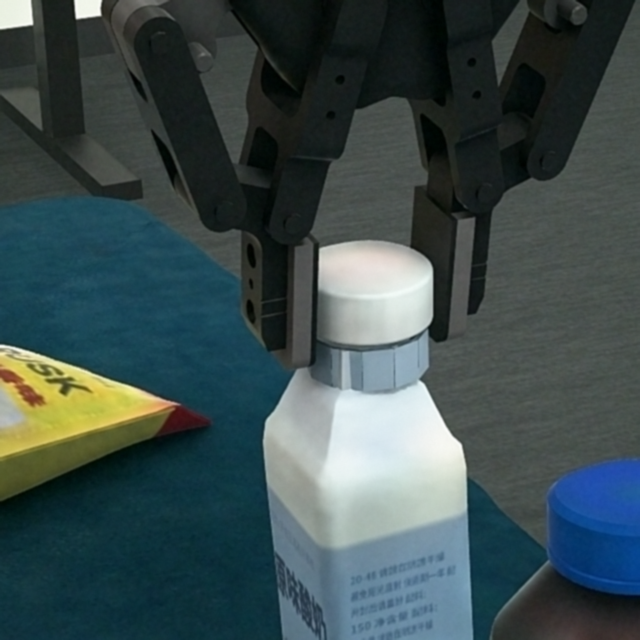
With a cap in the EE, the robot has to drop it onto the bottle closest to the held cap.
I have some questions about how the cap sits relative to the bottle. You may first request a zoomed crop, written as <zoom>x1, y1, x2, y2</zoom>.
<zoom>260, 220, 490, 450</zoom>
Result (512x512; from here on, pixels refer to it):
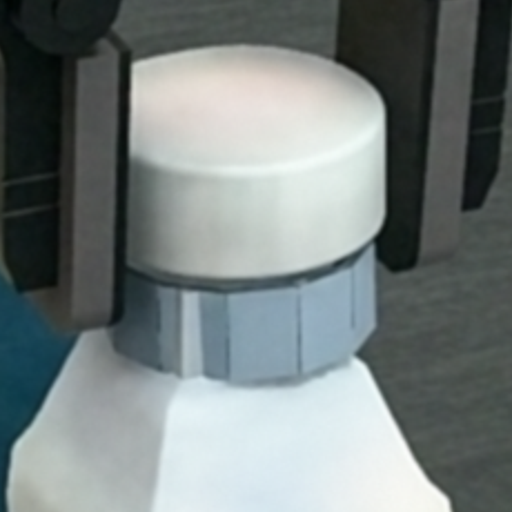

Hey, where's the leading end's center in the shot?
(232, 213)

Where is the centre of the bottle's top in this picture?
(235, 240)

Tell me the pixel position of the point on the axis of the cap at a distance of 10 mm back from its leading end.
(232, 135)

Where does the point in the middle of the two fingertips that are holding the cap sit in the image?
(229, 222)

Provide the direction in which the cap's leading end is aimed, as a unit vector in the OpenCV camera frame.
[0.01, 0.90, 0.43]

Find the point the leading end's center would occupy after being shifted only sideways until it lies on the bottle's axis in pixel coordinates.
(235, 220)

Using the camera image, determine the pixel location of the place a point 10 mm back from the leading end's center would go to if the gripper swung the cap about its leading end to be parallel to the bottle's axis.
(230, 134)

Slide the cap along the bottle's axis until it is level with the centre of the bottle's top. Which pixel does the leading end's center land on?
(232, 233)

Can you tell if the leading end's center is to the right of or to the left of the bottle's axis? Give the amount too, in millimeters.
Left, 0.3 mm

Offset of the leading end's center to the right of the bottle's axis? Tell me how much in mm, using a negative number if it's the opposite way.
-0.3

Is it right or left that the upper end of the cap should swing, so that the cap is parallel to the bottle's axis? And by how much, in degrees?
Left, 1°

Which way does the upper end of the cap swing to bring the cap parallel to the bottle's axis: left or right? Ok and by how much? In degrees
Left, 1°

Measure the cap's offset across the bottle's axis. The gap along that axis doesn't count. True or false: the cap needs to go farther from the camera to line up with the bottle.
False

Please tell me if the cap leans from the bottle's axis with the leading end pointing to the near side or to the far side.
Far side

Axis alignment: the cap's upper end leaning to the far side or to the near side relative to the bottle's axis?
Near side
